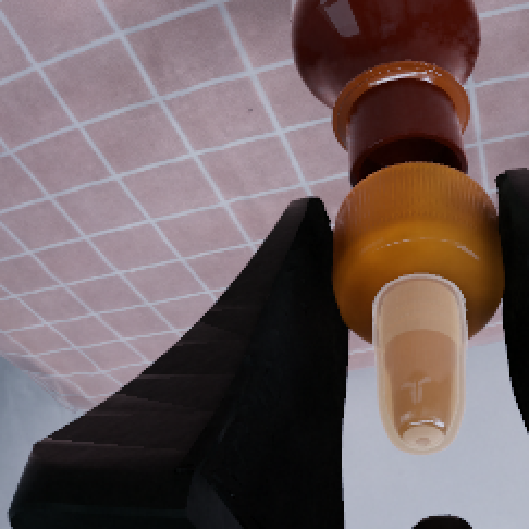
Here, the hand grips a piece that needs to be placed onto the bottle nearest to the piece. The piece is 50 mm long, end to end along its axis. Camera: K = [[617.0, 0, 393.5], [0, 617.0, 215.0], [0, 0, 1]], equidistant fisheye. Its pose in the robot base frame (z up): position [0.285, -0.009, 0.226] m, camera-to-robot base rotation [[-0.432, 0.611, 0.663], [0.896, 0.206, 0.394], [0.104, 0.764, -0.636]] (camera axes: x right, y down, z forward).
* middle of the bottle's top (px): (409, 176)
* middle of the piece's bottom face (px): (416, 232)
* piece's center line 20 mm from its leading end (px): (421, 301)
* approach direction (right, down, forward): [-0.10, -0.76, 0.64]
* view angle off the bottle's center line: 47°
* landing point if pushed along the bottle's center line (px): (409, 185)
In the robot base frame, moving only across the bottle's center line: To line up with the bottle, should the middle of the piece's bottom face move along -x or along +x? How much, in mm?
2 mm -x
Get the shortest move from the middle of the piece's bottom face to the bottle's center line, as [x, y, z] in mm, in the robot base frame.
[-2.3, -1.0, 0.0]
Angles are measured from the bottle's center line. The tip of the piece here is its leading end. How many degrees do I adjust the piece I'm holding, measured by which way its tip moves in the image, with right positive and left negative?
-3°
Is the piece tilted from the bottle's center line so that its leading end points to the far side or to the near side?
far side
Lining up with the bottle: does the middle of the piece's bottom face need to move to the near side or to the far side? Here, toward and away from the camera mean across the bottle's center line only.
near side
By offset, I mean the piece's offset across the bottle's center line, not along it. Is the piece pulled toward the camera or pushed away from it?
pushed
